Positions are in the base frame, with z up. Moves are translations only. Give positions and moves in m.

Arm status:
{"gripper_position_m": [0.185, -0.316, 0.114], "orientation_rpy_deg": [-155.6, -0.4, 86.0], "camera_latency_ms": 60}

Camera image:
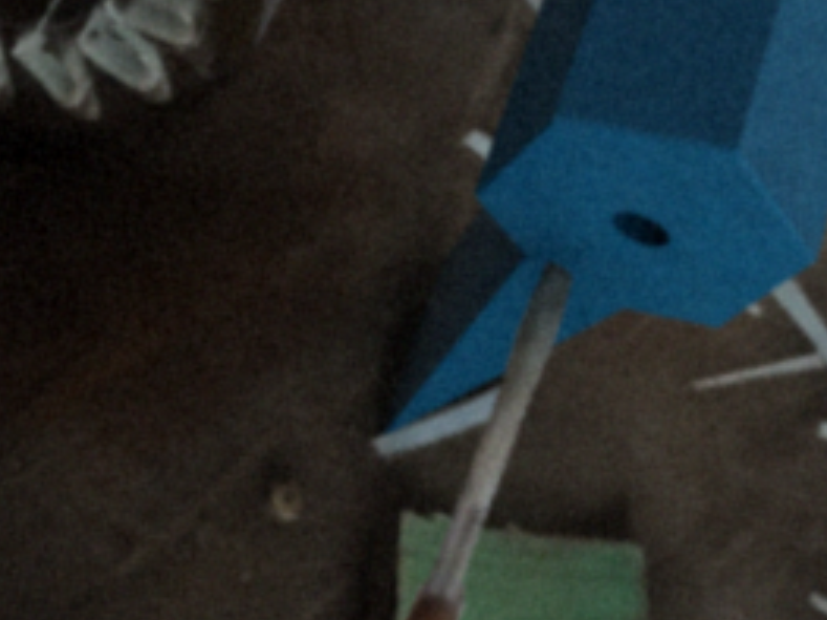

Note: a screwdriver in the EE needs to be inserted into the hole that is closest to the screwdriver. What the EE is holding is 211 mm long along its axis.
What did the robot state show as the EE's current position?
[0.185, -0.316, 0.114]
